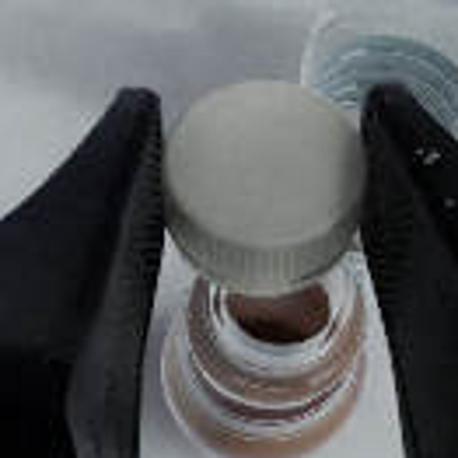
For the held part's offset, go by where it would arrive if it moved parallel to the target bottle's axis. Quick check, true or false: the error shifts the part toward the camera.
False

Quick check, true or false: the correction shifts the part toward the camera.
True

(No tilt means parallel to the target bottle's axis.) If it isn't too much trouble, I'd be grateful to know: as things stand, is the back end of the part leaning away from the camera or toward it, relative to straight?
Away

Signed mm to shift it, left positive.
-5.3 mm

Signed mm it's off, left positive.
5.3 mm

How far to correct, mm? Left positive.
-5.3 mm
